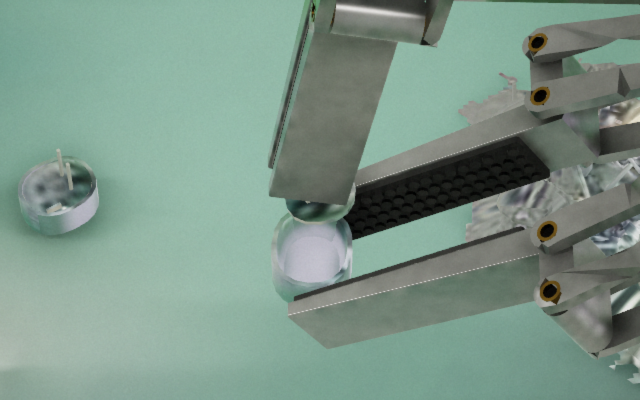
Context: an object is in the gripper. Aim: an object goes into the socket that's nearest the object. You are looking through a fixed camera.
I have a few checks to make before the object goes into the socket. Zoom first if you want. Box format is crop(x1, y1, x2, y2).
crop(210, 100, 420, 310)
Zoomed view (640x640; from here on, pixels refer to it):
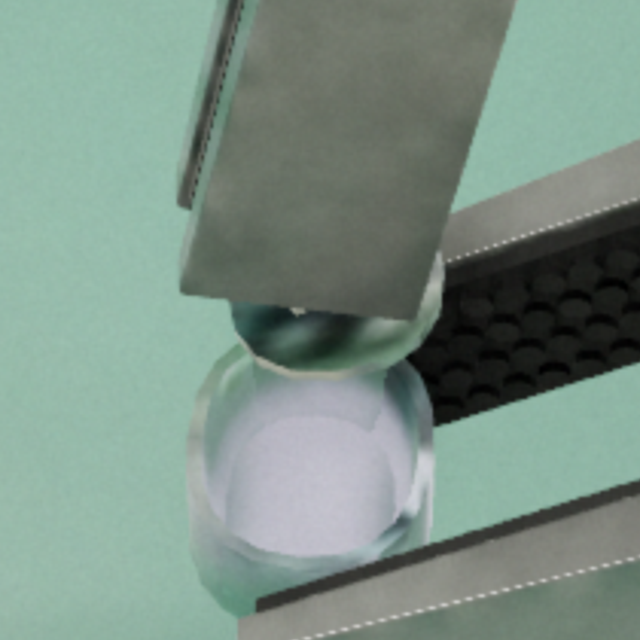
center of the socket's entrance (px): (311,446)
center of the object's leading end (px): (336,286)
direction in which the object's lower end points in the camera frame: [0.14, 0.70, 0.71]
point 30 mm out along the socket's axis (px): (313,265)
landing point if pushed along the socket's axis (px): (335,368)
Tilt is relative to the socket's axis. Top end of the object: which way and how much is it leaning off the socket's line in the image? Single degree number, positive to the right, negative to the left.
-8°
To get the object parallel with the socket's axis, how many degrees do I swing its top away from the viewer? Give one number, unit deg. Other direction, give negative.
-11
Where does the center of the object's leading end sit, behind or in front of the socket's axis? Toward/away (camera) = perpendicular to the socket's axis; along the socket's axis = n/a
behind
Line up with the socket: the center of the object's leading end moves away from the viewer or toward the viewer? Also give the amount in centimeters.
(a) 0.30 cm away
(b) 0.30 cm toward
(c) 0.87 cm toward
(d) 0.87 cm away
c
